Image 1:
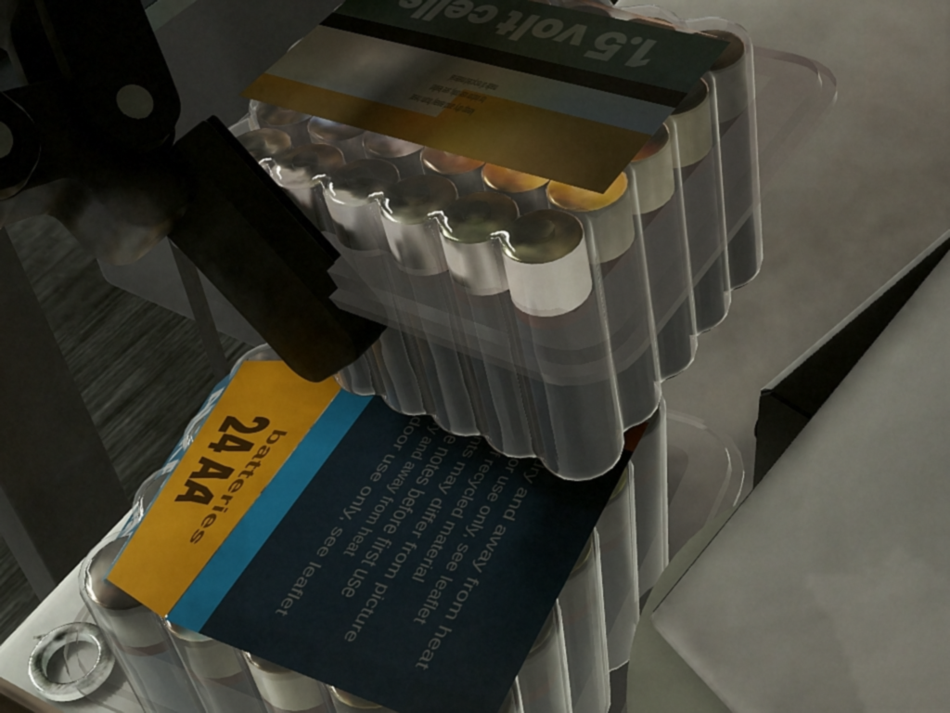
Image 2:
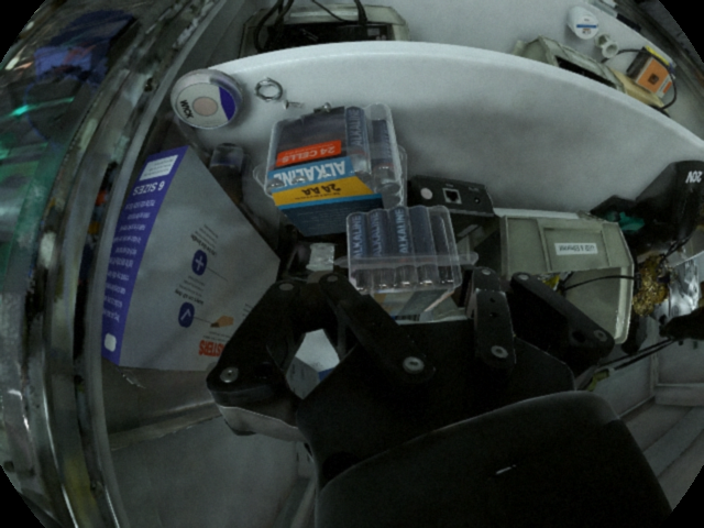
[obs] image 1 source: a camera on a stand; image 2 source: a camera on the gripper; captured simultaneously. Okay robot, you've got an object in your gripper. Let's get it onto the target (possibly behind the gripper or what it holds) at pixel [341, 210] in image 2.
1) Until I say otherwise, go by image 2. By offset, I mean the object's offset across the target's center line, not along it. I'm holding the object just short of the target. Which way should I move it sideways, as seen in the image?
Left.
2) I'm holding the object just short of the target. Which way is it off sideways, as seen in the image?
Right.
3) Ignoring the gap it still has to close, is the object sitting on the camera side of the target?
No
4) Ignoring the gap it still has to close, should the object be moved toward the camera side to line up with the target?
Yes
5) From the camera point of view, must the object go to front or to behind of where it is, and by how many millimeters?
To front, 8.8 mm
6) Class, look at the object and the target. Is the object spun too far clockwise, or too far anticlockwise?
clockwise
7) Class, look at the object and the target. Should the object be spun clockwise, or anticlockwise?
anticlockwise
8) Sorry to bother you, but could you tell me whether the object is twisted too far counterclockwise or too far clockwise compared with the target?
Clockwise
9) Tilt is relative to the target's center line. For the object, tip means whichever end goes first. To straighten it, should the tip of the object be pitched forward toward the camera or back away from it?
The tip should be pitched forward toward the camera.
